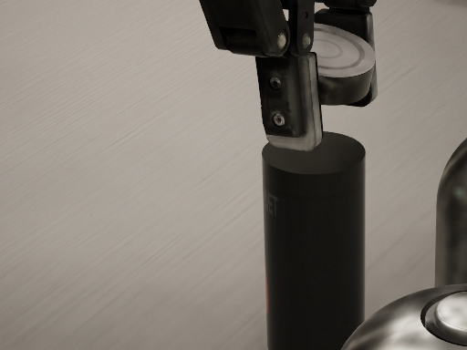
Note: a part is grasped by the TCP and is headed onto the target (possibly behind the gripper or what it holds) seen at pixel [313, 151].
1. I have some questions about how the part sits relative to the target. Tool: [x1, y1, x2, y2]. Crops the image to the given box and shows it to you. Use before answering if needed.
[210, 0, 420, 210]
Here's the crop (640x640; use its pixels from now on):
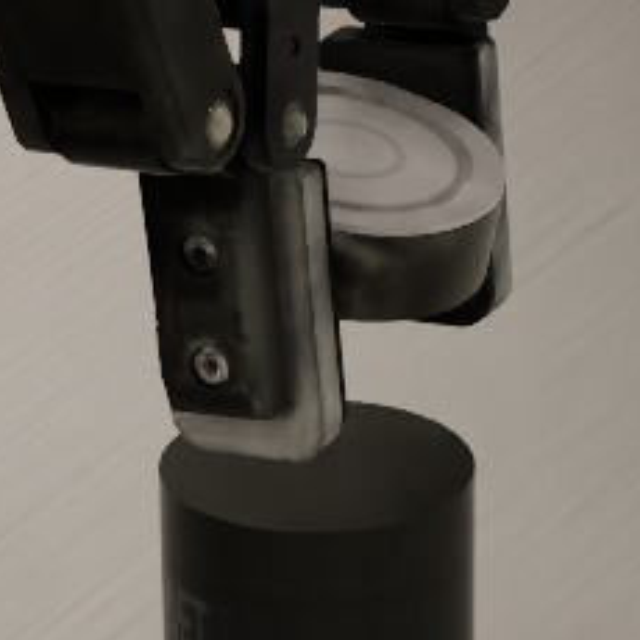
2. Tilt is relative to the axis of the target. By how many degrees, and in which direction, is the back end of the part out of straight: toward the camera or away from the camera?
6°, toward the camera
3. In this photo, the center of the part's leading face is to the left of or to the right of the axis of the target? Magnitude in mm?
Right, 1.6 mm
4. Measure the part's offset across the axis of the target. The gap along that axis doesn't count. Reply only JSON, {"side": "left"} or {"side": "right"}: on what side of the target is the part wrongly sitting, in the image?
{"side": "right"}
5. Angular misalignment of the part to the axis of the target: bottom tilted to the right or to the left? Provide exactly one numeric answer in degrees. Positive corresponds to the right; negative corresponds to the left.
-11
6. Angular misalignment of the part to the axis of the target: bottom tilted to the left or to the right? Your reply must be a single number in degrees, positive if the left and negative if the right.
11
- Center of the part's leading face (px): x=327, y=238
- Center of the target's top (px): x=316, y=464
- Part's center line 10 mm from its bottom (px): x=341, y=168
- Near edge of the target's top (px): x=317, y=533
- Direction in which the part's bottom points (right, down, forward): [-0.15, 0.84, 0.53]
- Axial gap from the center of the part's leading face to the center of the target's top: 31.0 mm
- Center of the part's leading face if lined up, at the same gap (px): x=314, y=237
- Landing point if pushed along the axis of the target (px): x=329, y=465
